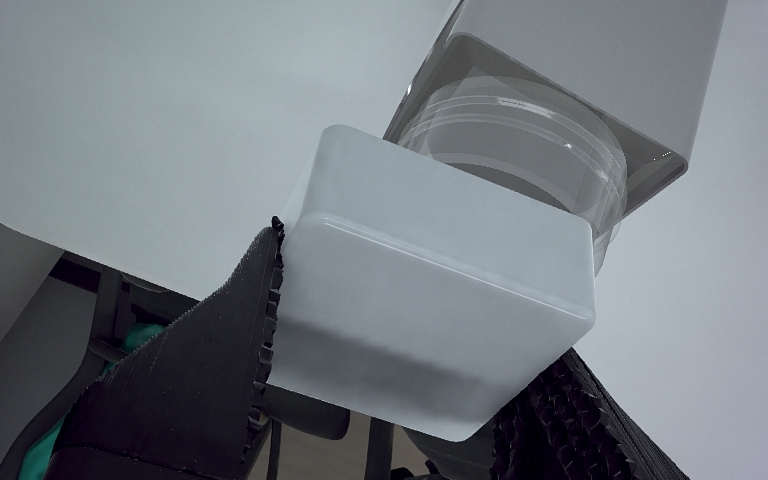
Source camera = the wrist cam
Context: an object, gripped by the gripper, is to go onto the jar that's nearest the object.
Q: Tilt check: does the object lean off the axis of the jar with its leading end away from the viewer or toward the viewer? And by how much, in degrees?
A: 10.8° away

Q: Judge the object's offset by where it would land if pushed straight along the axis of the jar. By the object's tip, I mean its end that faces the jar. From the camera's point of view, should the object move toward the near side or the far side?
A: Toward the near side.

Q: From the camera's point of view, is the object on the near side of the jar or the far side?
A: The far side.

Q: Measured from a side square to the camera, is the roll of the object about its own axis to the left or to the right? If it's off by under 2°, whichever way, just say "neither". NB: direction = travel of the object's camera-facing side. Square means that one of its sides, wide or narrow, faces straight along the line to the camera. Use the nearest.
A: right

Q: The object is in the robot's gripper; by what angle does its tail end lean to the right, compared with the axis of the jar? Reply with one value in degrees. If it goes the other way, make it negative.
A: 12.7

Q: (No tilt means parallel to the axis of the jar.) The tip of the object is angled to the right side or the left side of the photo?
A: It is angled to the left side.
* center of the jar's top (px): (487, 232)
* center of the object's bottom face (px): (408, 257)
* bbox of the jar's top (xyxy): [381, 153, 603, 298]
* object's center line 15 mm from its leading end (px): (401, 311)
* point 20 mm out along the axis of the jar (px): (459, 305)
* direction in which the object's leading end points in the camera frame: [0.12, -0.75, 0.66]
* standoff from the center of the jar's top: 12.5 mm
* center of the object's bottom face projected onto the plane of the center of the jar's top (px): (427, 214)
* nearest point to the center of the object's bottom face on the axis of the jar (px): (470, 276)
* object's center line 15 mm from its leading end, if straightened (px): (384, 313)
